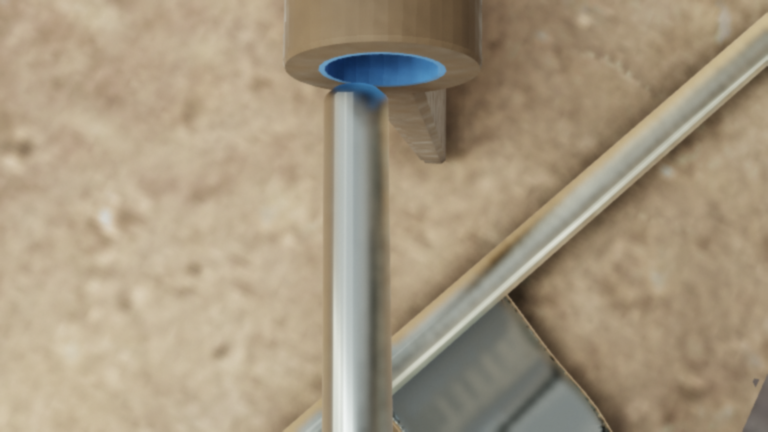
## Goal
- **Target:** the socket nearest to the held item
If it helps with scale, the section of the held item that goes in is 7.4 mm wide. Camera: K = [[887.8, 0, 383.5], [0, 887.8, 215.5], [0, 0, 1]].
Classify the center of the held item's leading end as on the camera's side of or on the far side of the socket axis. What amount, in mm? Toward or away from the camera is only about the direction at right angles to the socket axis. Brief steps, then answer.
Leading end at (355, 91), socket at (382, 70)
Gap along the axis ≈ 1.6 mm
Pushed straight in, it lands at (355, 77)
Its miss has a component of 7.3 px away from the camera
Scale that way ≈ 2.35 px/mm
Offset = 7.3 / 2.35 = 3.1 mm
Answer: Far side, 3.1 mm
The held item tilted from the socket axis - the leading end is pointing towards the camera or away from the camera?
Away
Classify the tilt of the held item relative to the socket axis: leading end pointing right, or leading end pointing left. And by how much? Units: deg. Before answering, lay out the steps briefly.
Leading end at (355, 91)
30 mm back along its center line: (357, 356)
If it were straight, that would be at (352, 356)
The difference has a component of 5.1 px right
At about 9.21 px/mm, that's 5.1 / 9.21 = 0.6 mm
Its back end leans asin(0.6 / 30) = 1° that way, so its leading end points left
Answer: Left, 1 degree
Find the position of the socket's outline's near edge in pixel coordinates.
(383, 54)
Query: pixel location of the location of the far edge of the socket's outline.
(381, 85)
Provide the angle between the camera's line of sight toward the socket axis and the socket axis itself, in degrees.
75 degrees
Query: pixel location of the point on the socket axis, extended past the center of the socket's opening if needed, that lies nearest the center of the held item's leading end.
(382, 85)
